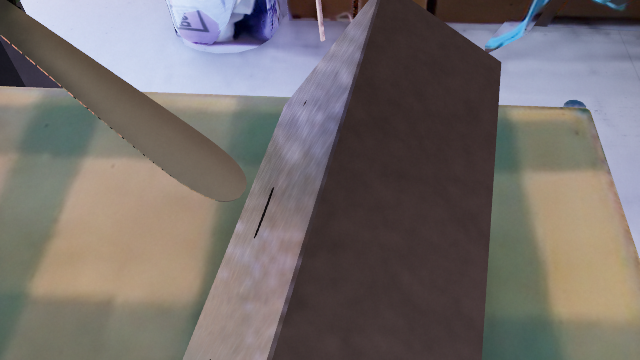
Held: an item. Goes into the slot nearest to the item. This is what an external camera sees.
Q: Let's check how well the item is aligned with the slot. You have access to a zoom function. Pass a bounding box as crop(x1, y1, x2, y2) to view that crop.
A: crop(10, 0, 370, 360)
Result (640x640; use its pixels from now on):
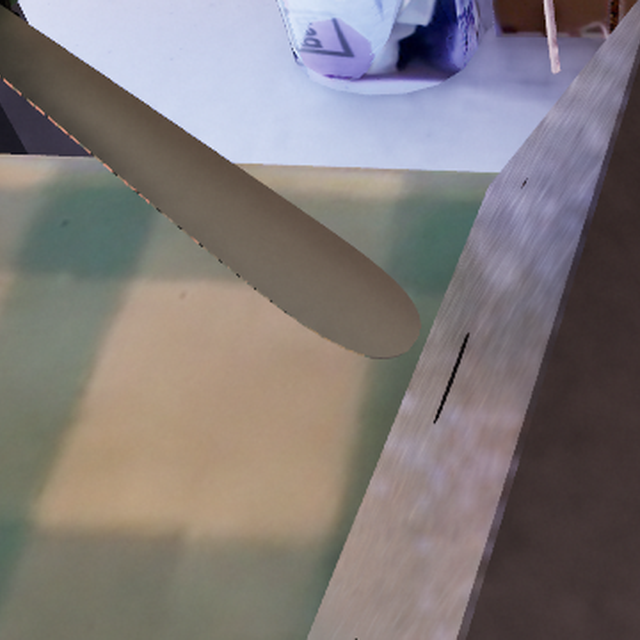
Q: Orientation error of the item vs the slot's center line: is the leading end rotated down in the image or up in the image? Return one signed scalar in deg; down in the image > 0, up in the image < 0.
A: 7
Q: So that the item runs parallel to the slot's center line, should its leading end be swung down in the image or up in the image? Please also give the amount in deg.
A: Up, 7°
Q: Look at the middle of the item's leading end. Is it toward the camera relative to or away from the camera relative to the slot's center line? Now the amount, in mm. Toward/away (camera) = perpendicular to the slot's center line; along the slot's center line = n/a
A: Toward, 2.3 mm
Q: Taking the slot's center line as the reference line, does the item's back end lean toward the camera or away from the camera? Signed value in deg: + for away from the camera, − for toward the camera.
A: 12
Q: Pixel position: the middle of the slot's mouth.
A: (453, 375)
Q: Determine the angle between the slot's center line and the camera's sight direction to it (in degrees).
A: 78°
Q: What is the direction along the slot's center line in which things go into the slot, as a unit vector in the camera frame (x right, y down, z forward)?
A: [0.84, 0.47, 0.27]
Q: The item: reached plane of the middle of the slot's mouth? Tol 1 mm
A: No
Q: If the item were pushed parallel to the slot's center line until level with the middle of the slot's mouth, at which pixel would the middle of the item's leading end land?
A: (460, 368)
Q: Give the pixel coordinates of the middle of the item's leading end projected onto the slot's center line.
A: (406, 351)
